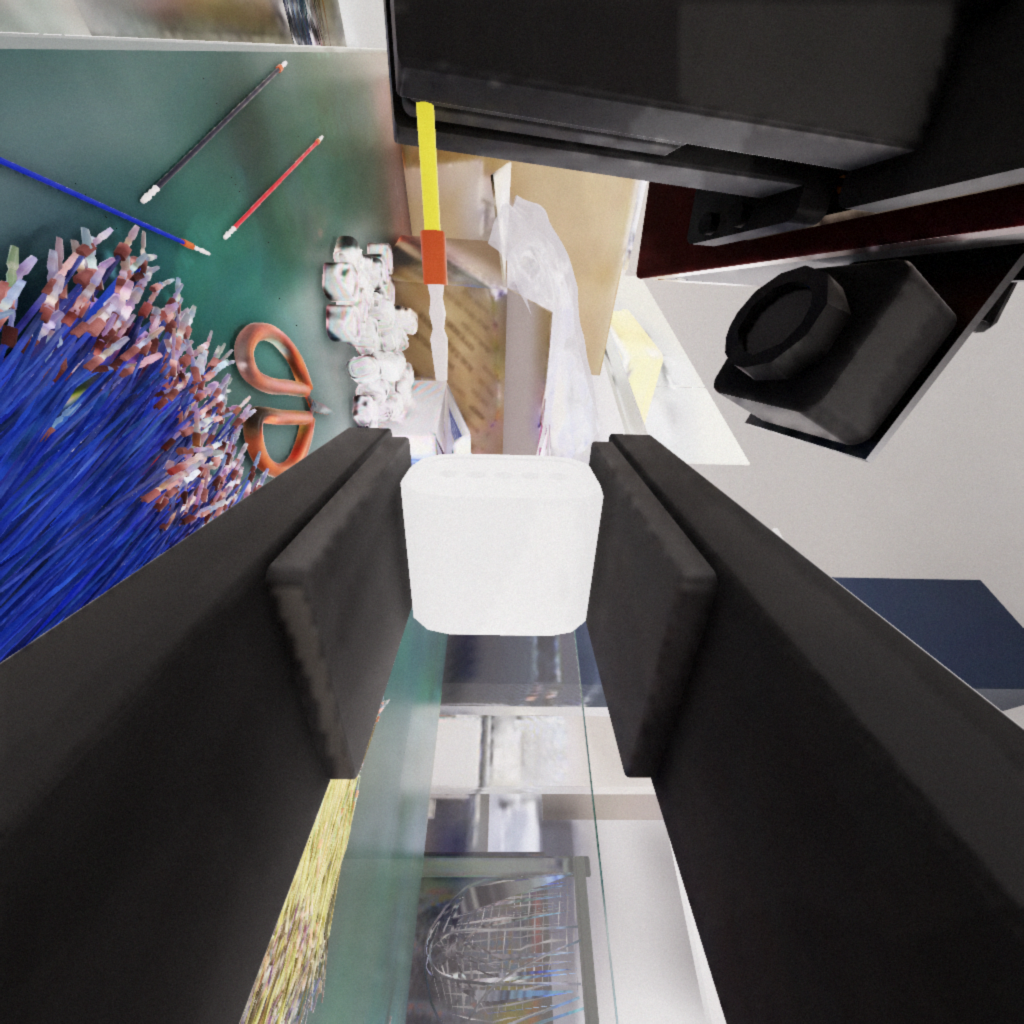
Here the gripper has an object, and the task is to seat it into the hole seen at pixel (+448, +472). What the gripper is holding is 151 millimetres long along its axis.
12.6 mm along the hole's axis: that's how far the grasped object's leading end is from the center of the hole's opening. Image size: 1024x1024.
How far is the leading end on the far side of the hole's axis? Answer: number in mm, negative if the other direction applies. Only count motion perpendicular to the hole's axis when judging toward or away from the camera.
4.0

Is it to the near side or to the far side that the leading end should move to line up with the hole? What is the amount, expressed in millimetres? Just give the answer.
near side, 4.0 mm
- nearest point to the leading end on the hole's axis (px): [445, 384]
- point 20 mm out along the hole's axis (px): [442, 323]
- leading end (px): [441, 380]

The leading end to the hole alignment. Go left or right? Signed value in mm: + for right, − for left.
0.5

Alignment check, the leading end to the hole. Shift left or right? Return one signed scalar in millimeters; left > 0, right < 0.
-0.5
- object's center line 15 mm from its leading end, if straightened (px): [436, 257]
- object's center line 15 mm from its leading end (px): [434, 257]
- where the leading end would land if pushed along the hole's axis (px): [445, 463]
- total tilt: 1 degree
